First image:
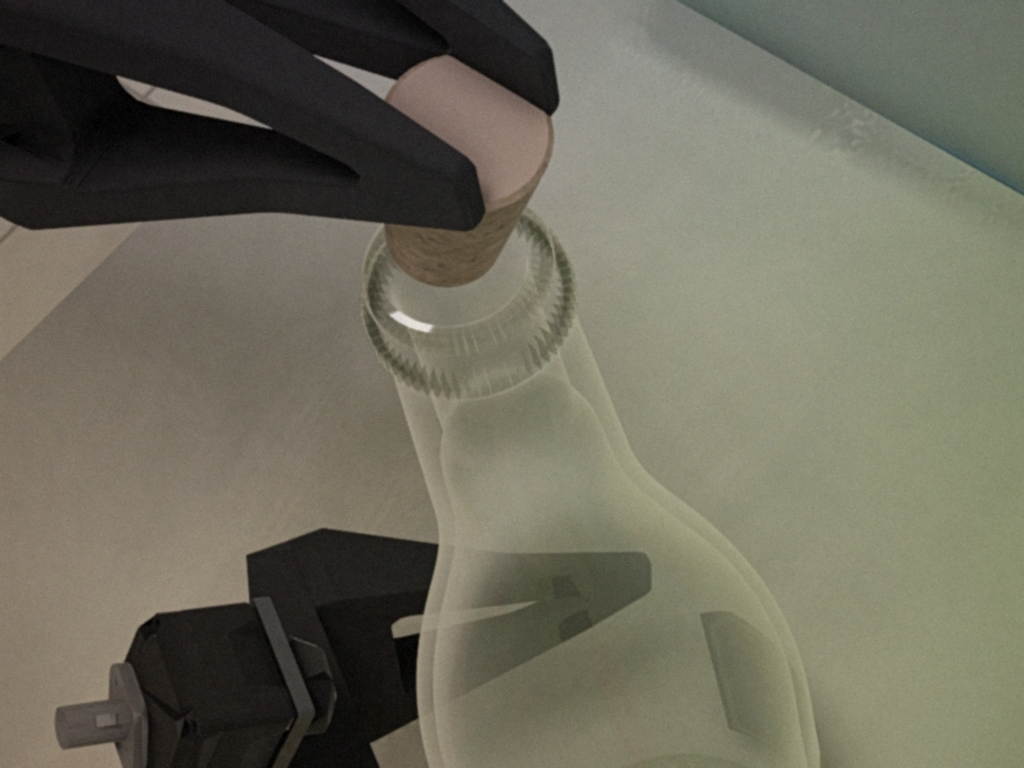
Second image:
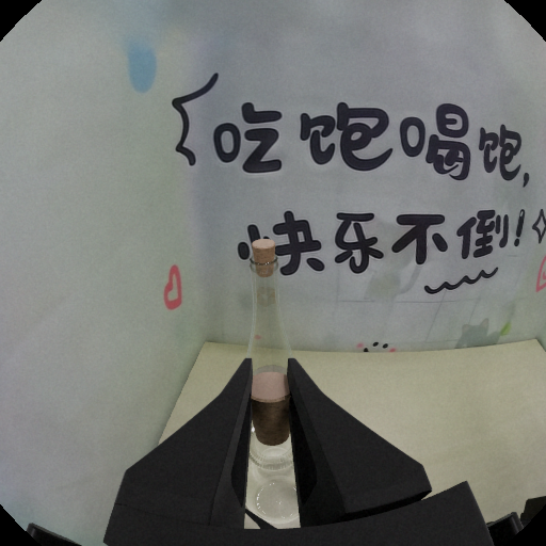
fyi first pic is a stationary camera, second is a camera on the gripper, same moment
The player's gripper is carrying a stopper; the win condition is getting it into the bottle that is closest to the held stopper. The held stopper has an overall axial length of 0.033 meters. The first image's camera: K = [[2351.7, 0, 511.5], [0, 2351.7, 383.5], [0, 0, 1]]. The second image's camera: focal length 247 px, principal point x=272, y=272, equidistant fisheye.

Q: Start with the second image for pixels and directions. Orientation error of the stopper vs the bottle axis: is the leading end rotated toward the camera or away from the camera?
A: Toward
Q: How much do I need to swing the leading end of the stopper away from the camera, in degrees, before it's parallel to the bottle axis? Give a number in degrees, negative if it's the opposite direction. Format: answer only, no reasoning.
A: 20
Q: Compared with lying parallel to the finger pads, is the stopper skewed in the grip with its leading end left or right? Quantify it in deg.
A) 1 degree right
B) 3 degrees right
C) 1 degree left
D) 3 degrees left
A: B
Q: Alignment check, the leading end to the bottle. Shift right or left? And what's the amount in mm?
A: 0.0 mm
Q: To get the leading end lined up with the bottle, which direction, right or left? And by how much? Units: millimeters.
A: 0.0 mm
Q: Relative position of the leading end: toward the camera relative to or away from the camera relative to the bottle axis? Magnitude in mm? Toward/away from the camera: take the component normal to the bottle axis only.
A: 0.4 mm toward
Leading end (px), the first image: x=443, y=235
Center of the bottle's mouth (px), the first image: x=454, y=259
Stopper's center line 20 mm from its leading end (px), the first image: x=456, y=174
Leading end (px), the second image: x=272, y=434
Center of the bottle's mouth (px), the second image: x=273, y=438
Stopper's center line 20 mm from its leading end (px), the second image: x=271, y=407
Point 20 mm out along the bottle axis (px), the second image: x=271, y=423
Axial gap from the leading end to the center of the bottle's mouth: 5.9 mm
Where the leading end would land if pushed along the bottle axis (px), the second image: x=273, y=438
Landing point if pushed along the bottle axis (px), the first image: x=451, y=258
